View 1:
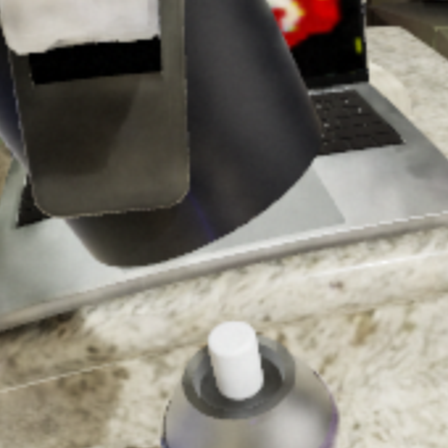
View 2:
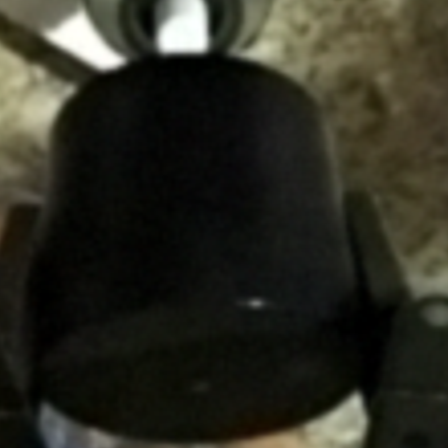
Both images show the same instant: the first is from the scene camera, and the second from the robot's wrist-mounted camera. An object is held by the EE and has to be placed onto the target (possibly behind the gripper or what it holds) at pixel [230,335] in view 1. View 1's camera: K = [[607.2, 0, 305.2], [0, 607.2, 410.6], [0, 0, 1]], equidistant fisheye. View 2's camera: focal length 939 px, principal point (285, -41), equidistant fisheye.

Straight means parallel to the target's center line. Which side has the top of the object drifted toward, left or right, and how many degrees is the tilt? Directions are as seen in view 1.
Left, 17°
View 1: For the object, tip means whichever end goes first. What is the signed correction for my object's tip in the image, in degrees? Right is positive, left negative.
-17°
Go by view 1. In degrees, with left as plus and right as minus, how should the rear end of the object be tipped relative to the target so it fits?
-17°
